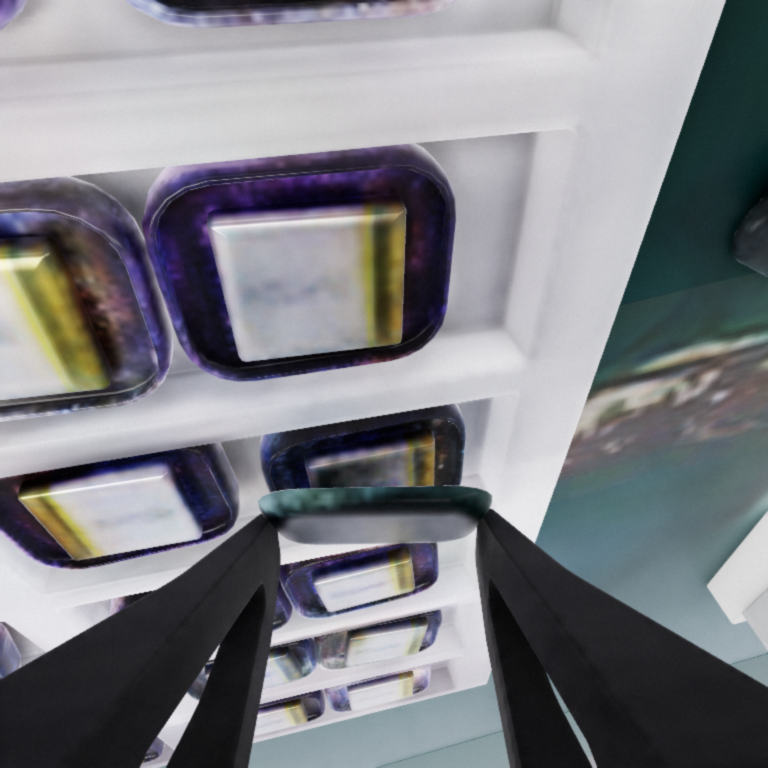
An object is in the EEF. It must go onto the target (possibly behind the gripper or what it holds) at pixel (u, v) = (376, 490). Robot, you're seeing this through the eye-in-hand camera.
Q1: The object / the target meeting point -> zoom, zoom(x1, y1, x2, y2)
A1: zoom(230, 350, 560, 680)
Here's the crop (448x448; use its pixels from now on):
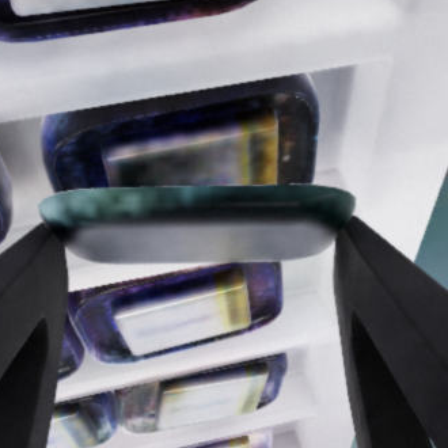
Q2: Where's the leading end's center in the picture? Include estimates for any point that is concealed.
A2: (198, 219)
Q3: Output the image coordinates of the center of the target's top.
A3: (198, 190)
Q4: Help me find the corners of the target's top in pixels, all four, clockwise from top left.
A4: (102, 161), (281, 124), (278, 214), (124, 248)
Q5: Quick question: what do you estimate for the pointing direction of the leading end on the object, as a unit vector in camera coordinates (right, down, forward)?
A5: [-0.02, -0.89, 0.45]
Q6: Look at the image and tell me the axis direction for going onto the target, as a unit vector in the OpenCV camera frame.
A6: [-0.21, -0.68, 0.70]
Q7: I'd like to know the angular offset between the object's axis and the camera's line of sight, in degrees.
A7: 77 deg
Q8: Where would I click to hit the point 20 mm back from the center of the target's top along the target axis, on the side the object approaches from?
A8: (224, 297)
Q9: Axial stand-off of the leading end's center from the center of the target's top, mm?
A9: 9.4 mm
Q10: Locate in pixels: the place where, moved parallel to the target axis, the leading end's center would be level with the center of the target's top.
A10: (187, 171)
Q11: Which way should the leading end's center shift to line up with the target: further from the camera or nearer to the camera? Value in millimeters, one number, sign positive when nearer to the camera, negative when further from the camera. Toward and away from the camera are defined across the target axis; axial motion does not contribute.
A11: -6.2
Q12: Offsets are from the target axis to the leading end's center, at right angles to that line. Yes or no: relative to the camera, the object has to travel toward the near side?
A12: No
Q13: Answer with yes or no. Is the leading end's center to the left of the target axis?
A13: yes
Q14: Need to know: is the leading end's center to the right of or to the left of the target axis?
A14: left
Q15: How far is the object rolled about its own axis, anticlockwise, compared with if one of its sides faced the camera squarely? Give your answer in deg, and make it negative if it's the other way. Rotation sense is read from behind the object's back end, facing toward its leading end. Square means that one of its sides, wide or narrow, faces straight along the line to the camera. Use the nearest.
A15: 1
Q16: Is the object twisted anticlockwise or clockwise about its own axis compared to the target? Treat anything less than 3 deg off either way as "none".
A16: none
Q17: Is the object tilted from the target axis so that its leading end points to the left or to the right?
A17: right
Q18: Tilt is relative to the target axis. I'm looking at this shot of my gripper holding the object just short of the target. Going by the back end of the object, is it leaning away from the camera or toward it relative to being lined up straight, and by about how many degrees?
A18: Away from the camera, 18°
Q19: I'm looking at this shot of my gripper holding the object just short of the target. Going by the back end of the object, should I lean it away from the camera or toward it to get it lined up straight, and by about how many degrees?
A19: Toward the camera, 18°
